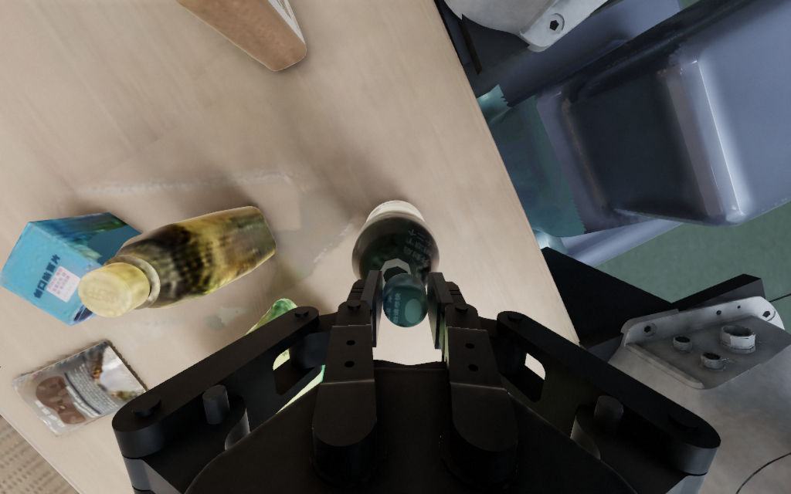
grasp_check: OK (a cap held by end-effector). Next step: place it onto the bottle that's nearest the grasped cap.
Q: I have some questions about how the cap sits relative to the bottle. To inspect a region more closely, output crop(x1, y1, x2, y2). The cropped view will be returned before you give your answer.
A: crop(360, 250, 460, 350)
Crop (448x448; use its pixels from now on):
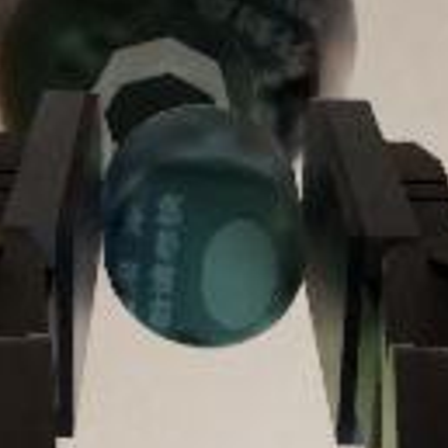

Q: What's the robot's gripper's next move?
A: Tilt the cap's back end 4° nearer to the camera, pivoting on its leading end. Shift the cap 4.6 mm to the left and 3.2 mm nearer to the camera. Then slide it straight on.
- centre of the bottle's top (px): (160, 134)
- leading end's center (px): (201, 197)
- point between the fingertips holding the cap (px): (203, 196)
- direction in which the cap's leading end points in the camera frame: [0.00, -0.30, 0.95]
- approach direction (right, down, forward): [0.00, -0.23, 0.97]
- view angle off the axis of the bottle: 20°
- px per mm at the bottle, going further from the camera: 7.3
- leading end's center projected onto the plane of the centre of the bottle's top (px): (197, 156)
